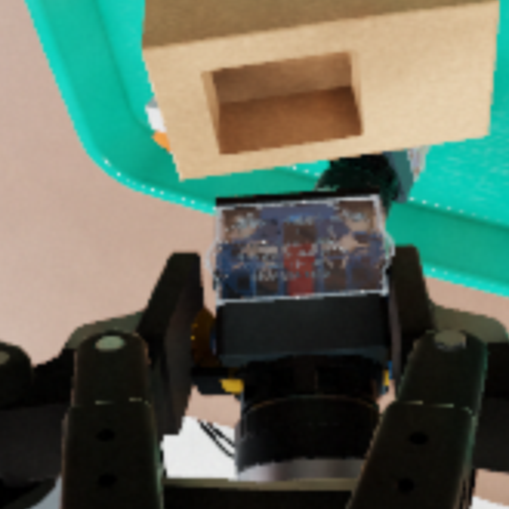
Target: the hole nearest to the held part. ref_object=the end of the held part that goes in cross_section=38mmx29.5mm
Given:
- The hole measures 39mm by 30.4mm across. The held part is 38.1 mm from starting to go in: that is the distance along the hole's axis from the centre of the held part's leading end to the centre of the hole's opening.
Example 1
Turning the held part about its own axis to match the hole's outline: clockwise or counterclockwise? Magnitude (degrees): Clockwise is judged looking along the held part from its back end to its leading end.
Counterclockwise, 1°

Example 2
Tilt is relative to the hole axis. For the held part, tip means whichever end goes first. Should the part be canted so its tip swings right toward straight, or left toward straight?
Left

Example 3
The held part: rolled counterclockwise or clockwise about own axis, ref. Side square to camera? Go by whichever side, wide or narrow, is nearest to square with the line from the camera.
Counterclockwise

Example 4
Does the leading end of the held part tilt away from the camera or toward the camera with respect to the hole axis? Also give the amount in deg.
Toward, 6°

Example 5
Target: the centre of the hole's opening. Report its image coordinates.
(285, 105)

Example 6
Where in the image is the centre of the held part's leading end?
(301, 226)

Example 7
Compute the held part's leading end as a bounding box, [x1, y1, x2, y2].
[215, 185, 378, 262]

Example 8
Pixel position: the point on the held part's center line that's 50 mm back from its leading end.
(311, 443)

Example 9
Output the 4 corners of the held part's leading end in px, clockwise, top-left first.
(215, 196), (378, 185), (378, 252), (234, 262)

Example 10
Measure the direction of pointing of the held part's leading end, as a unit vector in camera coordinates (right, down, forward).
[-0.06, -0.77, 0.64]

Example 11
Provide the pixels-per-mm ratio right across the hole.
3.9

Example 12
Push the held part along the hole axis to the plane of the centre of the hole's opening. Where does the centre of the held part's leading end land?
(286, 109)

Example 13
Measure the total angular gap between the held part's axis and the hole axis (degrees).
8°
